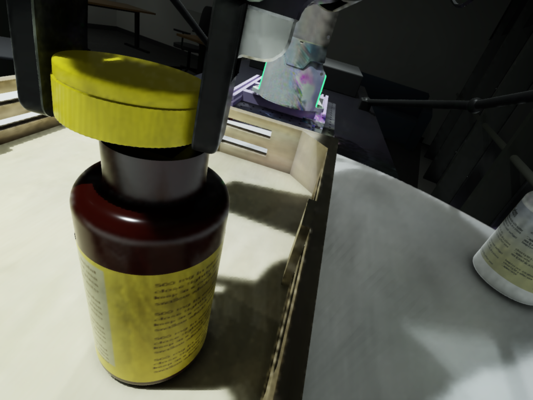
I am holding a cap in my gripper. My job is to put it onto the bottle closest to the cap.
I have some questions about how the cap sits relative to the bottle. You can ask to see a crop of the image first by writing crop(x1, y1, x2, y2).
crop(0, 0, 320, 320)
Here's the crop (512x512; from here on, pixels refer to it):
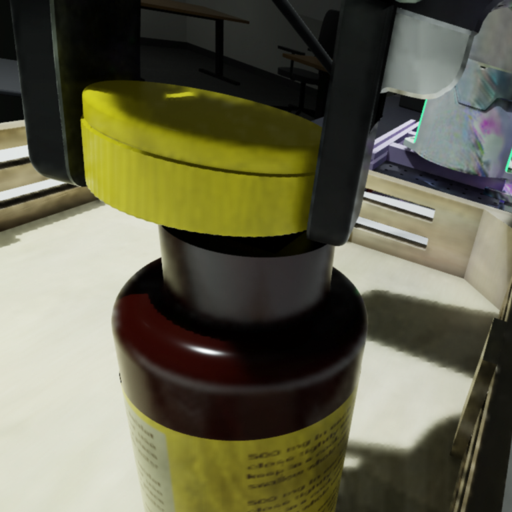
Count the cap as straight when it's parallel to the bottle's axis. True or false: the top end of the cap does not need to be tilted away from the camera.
True
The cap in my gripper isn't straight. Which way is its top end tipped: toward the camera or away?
Away from the camera.
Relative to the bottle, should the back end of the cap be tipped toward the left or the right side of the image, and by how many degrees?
Toward the left side, 3 degrees
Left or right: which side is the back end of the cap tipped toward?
Right
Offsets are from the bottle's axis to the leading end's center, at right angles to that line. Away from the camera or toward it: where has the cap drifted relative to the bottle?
Away from it
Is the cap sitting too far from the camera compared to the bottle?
Yes
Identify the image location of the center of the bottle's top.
[252, 217]
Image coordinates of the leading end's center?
[217, 192]
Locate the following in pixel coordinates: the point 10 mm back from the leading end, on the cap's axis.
[220, 137]
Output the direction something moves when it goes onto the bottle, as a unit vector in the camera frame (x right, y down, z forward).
[-0.22, 0.81, 0.54]
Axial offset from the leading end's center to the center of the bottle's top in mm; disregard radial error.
3.3 mm
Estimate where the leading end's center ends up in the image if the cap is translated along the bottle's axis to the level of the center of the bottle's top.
[218, 209]
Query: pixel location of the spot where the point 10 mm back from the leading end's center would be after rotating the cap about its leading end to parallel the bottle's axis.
[216, 138]
